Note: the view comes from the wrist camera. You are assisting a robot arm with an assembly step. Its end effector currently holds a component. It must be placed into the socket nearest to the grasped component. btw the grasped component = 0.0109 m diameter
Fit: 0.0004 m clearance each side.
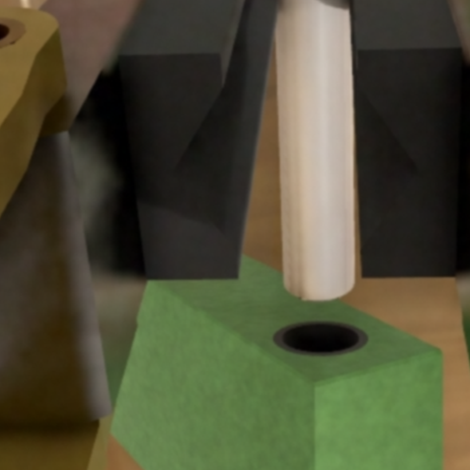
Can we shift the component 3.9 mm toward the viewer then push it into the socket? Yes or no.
No. Tilt the component's tail end 12° away from the viewer, pivoting on its leading end. Then make that move, and guide it straight in.
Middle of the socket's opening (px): (320, 337)
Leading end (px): (319, 285)
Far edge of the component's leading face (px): (319, 267)
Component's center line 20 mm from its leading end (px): (316, 165)
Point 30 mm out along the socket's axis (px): (319, 140)
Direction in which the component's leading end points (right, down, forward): [0.03, 0.97, 0.26]
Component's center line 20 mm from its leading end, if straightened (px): (318, 157)
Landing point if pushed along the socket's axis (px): (319, 328)
